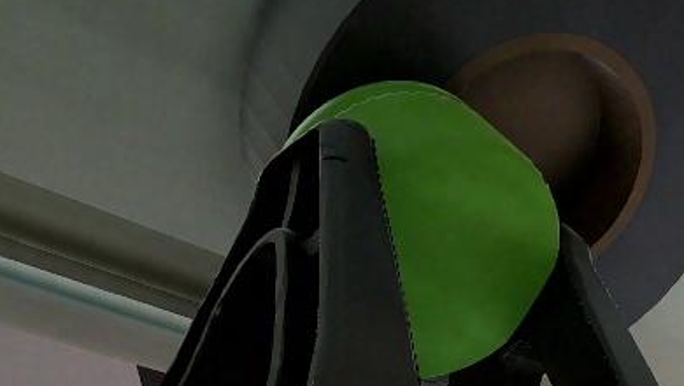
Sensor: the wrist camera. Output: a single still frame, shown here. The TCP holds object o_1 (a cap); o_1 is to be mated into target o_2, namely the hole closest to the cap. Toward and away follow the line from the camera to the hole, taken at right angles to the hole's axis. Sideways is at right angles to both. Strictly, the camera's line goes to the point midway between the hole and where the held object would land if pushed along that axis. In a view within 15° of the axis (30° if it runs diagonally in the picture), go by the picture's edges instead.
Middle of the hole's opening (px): [534, 169]
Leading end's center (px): [384, 197]
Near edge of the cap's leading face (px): [301, 120]
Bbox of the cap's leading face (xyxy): [263, 79, 495, 305]
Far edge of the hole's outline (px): [599, 240]
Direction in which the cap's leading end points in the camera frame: [-0.40, -0.41, 0.82]
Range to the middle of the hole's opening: 14.3 cm
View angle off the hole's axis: 35 degrees
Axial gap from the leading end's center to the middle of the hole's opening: 0.0021 m
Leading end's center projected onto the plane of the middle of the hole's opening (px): [378, 190]

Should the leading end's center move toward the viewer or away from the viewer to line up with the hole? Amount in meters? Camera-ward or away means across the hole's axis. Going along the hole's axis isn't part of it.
Away, 0.0141 m
